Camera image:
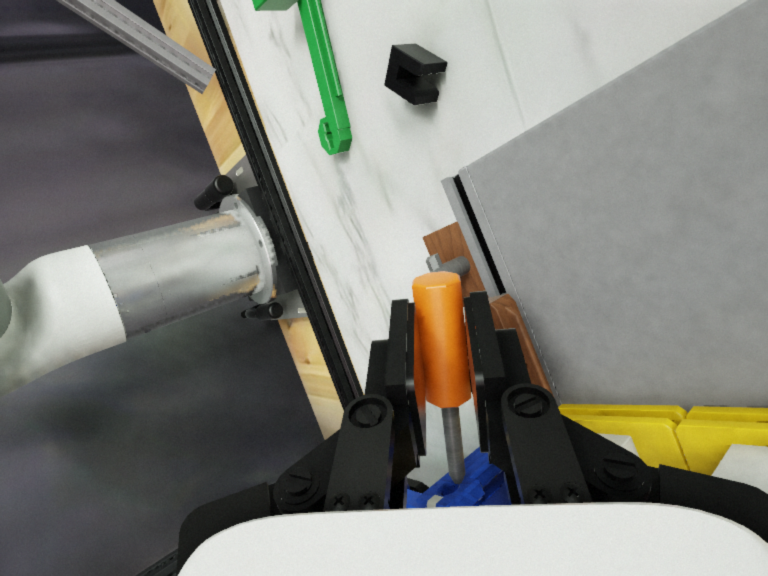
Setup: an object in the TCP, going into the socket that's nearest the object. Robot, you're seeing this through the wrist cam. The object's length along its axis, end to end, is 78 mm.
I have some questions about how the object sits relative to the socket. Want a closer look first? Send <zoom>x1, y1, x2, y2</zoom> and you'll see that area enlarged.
<zoom>400, 400, 530, 530</zoom>
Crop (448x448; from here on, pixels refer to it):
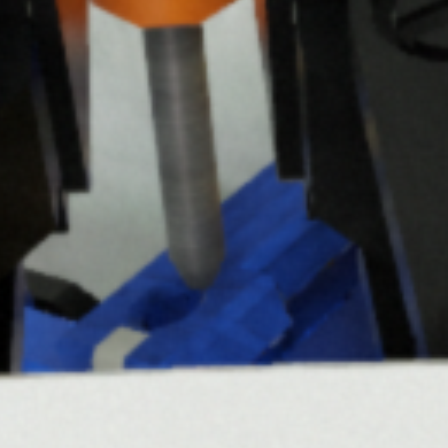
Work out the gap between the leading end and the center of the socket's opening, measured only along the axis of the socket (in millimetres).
2.9
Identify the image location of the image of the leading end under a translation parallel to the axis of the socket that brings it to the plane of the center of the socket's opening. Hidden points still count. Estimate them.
(210, 307)
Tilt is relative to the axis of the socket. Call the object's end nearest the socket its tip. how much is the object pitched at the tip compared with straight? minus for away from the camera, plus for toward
-16°
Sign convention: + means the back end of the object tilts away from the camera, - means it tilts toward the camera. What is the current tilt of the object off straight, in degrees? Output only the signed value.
-16
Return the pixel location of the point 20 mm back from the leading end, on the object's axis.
(182, 121)
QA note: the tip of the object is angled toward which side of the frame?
Left
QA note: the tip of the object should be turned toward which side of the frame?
Right
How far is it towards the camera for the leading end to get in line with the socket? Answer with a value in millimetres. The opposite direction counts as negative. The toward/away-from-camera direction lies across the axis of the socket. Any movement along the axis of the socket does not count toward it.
-4.4
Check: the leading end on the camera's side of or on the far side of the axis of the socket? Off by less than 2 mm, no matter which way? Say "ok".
camera's side
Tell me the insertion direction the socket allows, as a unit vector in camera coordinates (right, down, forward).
[0.38, 0.92, 0.04]
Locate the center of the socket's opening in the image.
(166, 304)
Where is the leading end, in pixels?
(200, 282)
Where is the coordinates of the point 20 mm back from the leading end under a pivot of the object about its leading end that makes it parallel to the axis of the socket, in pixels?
(129, 109)
